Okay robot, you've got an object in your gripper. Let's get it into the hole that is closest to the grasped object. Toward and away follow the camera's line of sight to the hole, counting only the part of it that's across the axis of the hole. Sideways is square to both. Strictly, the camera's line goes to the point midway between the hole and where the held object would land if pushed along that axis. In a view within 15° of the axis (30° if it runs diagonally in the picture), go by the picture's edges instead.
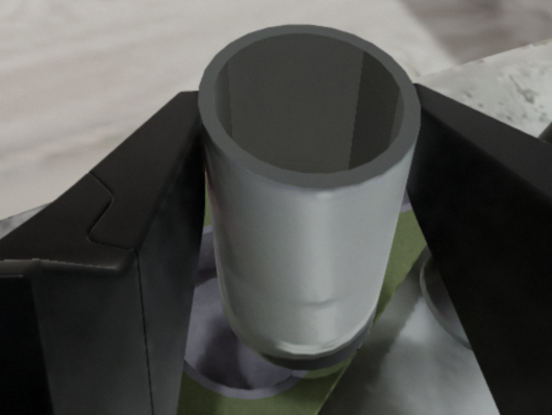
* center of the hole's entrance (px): [239, 302]
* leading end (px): [296, 288]
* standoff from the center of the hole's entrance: 8.1 mm
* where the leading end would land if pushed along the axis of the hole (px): [287, 304]
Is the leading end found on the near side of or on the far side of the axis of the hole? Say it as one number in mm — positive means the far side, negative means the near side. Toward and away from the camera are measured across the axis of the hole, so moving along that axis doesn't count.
5.4
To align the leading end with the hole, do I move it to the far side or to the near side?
near side
